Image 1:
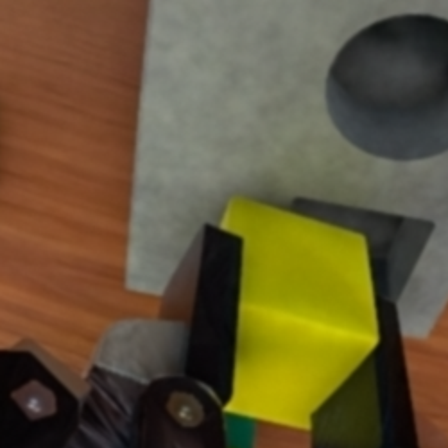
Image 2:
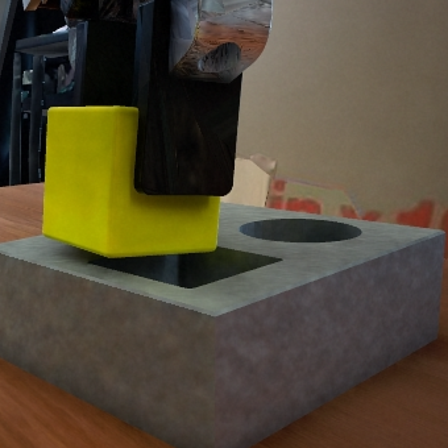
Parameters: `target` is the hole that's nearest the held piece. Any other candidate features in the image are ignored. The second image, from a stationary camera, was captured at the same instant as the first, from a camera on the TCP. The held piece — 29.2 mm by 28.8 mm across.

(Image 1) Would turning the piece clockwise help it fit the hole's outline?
No.
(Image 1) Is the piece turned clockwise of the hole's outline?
Yes.
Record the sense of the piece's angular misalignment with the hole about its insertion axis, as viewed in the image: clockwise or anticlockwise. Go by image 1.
clockwise
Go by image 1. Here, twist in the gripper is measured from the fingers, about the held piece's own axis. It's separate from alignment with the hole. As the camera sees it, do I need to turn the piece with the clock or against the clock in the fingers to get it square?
with
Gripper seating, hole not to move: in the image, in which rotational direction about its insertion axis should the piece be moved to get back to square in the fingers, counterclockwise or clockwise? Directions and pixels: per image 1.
Clockwise
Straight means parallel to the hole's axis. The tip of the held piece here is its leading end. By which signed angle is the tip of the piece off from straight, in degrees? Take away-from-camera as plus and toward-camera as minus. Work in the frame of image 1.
+6°
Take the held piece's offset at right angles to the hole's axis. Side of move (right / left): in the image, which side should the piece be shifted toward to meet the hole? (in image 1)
Right
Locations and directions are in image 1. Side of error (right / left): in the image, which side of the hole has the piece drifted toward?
Left
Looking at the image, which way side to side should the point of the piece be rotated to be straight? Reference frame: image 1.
Right
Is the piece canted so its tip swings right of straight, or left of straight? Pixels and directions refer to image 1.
Left
